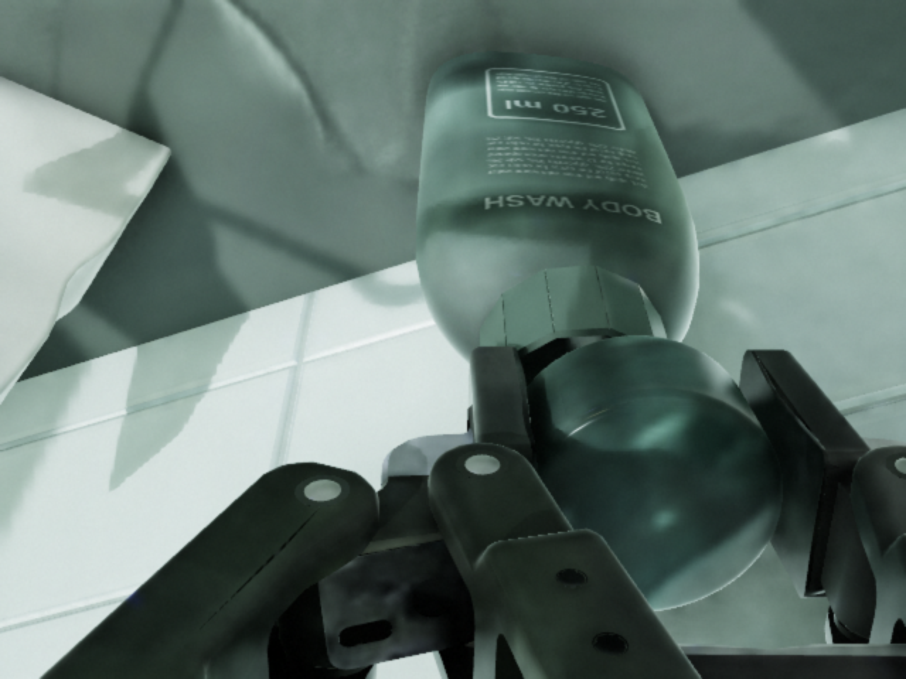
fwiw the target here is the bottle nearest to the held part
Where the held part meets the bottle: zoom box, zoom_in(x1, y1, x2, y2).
zoom_in(400, 140, 880, 620)
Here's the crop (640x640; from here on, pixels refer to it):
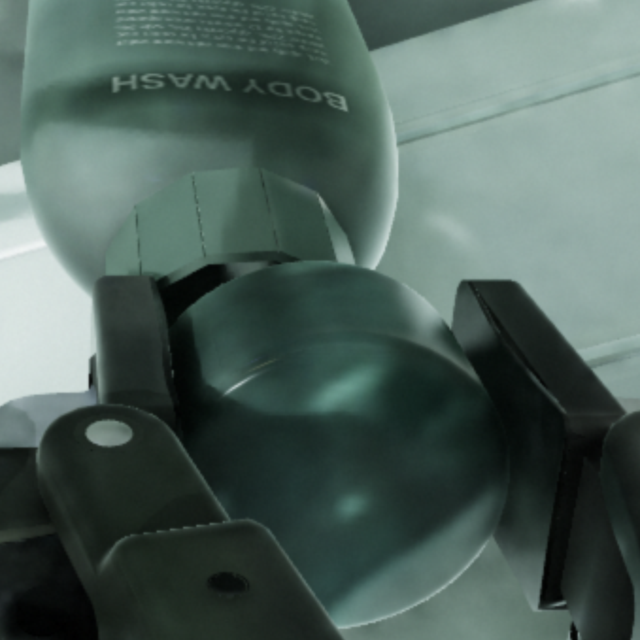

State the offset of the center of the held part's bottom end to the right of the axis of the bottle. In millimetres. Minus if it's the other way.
+6

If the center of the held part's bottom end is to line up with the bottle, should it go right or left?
left

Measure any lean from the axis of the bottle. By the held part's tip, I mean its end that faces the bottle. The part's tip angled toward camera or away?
away

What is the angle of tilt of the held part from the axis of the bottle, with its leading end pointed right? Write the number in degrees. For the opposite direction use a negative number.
-3.3

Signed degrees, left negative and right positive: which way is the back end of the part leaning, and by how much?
+3.3°

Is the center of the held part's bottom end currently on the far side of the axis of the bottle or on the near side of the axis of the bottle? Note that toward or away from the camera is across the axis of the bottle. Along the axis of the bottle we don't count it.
far side
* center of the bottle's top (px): (241, 361)
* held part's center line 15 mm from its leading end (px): (325, 456)
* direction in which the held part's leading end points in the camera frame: [-0.02, -0.38, 0.92]
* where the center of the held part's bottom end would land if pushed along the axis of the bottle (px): (294, 363)
